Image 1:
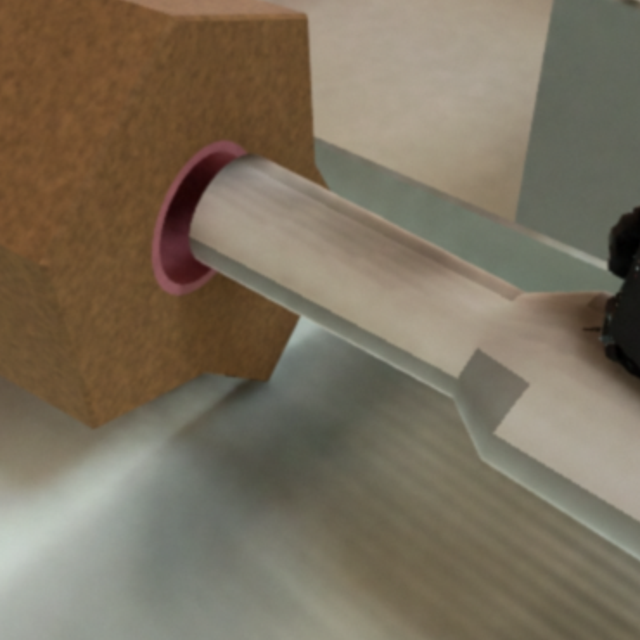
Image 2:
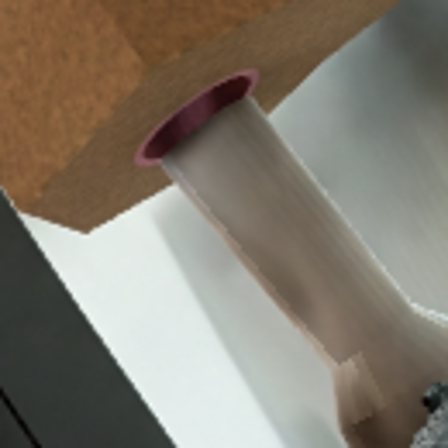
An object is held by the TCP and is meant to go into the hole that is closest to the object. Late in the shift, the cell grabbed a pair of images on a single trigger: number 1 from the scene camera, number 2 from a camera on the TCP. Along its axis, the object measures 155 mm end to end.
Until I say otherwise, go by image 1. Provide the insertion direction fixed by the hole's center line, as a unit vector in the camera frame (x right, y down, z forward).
[-0.82, -0.35, 0.45]

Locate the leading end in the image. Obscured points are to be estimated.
(229, 207)

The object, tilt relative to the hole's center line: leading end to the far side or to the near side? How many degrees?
1° to the far side

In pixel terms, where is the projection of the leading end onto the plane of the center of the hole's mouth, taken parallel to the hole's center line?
(214, 201)

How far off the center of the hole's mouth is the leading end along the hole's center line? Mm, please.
2.5 mm

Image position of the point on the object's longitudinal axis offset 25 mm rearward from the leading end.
(387, 294)

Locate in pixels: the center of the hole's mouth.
(206, 217)

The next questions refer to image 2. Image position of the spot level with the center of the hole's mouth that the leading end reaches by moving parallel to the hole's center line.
(194, 115)

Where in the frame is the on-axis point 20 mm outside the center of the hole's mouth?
(275, 224)

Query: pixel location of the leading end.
(204, 128)

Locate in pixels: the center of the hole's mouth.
(197, 118)

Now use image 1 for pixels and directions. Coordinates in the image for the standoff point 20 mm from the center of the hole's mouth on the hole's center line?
(335, 272)

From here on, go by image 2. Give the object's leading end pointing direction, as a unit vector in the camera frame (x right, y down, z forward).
[-0.60, -0.80, 0.04]

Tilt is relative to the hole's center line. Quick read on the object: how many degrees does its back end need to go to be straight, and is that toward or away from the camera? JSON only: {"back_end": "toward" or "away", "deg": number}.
{"back_end": "toward", "deg": 5}

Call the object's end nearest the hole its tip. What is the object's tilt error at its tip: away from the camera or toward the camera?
The tip is off by 5° toward the camera.
